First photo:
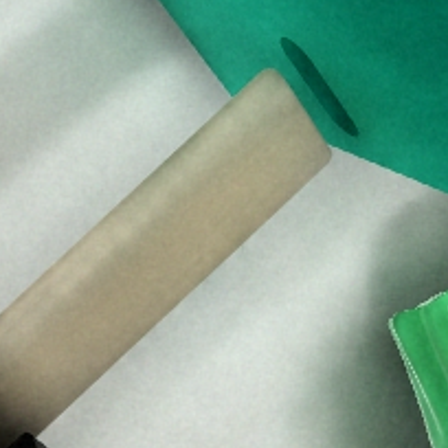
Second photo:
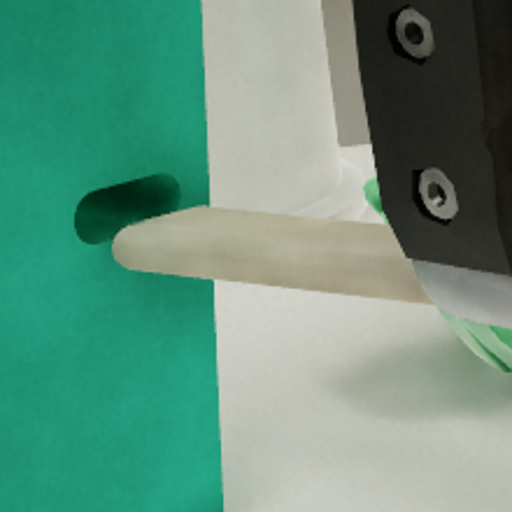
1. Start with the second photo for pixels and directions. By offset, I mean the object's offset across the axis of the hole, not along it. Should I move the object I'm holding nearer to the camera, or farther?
I should move it nearer.

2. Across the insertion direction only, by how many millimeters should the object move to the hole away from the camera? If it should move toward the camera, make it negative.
-3 mm

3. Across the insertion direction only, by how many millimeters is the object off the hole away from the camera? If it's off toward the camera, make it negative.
+3 mm

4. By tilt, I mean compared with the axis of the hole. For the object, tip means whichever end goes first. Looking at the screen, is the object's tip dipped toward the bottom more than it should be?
Yes

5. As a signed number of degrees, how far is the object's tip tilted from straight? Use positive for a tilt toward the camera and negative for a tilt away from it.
-3.7°

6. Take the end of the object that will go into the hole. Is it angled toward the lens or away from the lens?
Away from the lens

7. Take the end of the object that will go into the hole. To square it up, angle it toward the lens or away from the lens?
Toward the lens

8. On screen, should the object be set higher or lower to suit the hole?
higher

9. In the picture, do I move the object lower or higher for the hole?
Move it higher in the picture.
